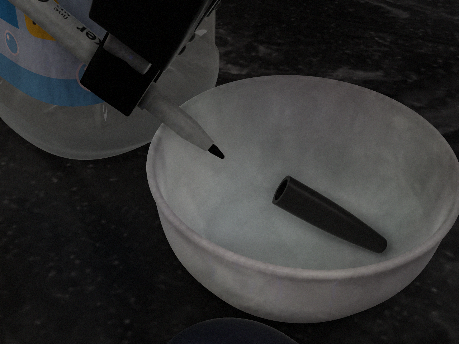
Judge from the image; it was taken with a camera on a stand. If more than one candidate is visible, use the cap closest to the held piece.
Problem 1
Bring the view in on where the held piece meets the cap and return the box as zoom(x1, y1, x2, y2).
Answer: zoom(160, 80, 350, 270)
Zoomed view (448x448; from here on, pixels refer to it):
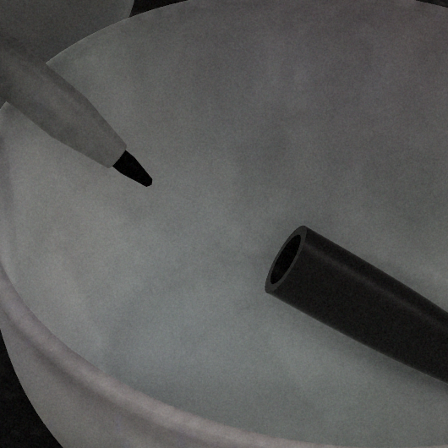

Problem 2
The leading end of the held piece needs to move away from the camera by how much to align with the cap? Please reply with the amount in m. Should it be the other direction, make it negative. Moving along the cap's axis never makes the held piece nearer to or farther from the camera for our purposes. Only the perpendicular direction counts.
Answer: 0.006

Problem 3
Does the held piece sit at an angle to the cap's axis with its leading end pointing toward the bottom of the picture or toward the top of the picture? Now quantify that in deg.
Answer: down, 9.8 degrees
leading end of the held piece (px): (151, 184)
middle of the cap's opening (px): (285, 259)
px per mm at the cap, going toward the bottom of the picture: 6.0
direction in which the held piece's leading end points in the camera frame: [0.77, 0.62, 0.17]
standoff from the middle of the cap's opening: 0.027 m
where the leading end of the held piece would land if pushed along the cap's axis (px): (293, 264)
